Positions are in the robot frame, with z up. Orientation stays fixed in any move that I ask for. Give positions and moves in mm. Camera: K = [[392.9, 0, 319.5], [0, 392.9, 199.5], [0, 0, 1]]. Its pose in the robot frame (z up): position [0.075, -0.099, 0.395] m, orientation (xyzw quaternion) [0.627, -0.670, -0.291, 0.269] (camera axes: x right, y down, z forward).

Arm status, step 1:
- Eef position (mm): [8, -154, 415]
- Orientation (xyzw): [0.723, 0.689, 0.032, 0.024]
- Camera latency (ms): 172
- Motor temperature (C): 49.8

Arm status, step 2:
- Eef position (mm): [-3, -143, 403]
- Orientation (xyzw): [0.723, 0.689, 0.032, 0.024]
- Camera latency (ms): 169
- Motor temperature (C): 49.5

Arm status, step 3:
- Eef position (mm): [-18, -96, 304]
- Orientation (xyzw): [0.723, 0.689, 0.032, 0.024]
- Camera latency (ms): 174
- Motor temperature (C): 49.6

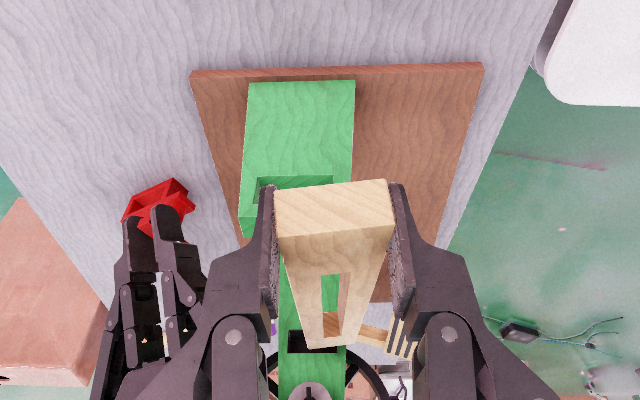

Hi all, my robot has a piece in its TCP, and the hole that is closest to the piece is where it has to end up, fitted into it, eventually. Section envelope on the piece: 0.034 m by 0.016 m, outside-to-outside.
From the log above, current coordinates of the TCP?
[-18, -96, 304]
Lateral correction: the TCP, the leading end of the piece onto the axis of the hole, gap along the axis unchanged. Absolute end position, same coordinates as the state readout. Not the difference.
[-18, -82, 305]
